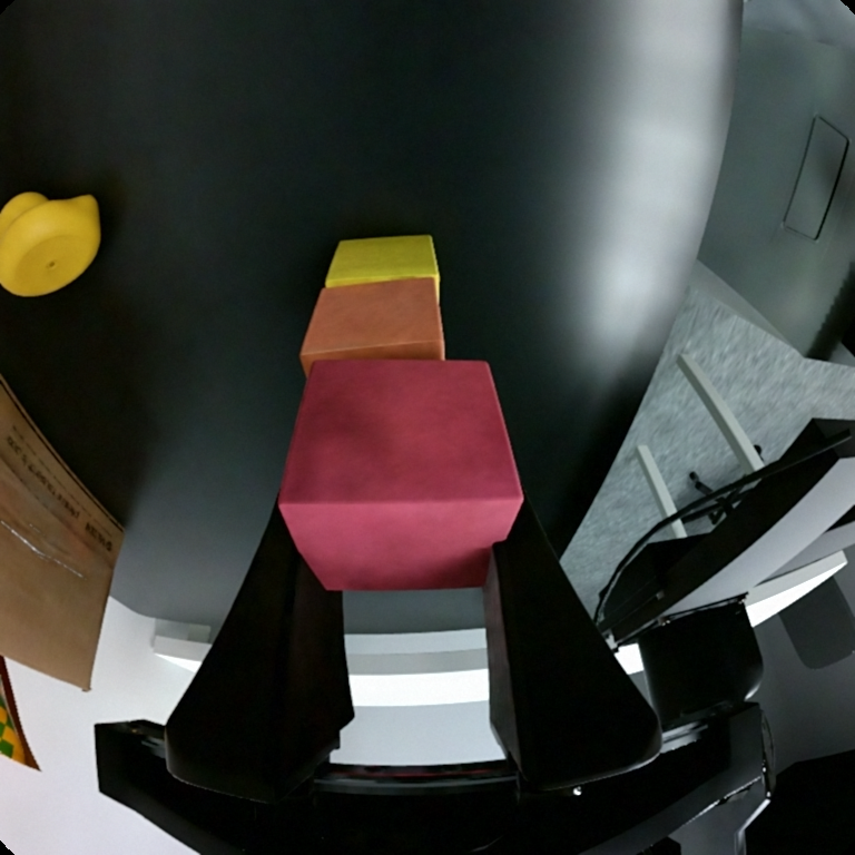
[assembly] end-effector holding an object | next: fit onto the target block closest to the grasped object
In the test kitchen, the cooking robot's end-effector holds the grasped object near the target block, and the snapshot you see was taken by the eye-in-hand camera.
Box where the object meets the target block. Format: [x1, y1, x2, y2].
[260, 320, 710, 770]
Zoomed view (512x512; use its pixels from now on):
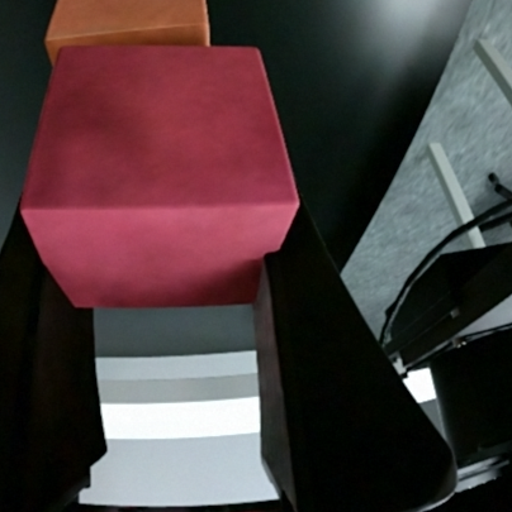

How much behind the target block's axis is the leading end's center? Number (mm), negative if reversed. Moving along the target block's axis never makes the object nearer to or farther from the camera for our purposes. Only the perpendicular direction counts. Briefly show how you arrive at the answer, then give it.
Leading end at [158, 111], target block at [135, 93]
Gap along the axis ≈ 11.1 mm
Pushed straight on, it lands at [157, 76]
Its miss has a component of 18.1 px toward the viewer
Scale that way ≈ 3.31 px/mm
Offset = 18.1 / 3.31 = 5.5 mm
Final answer: -5.5

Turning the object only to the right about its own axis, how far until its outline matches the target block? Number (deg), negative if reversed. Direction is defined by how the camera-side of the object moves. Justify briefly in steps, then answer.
Across its leading end, its midline runs from [69, 111] to [246, 112]
Matched to the target block, that would run from [71, 119] to [247, 104]
So it's rolled about 7° to the right
Final answer: -7

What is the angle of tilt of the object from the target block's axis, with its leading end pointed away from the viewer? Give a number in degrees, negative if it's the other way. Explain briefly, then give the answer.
Leading end at [158, 111]
30 mm back along its center line: [158, 243]
If it were straight, that would be at [159, 243]
The difference has a component of 0.4 px toward the viewer
At about 2.91 px/mm, that's 0.4 / 2.91 = 0.1 mm
Its back end leans asin(0.1 / 30) = 0° that way
Final answer: 0

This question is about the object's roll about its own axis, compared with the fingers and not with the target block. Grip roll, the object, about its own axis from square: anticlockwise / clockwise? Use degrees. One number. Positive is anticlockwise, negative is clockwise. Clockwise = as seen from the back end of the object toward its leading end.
-7

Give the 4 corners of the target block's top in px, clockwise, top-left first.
[41, 40], [209, 22], [214, 138], [79, 149]

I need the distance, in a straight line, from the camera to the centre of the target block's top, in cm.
10.6 cm

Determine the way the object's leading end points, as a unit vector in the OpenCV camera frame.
[-0.05, -0.72, 0.69]

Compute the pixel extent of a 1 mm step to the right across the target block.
4.4
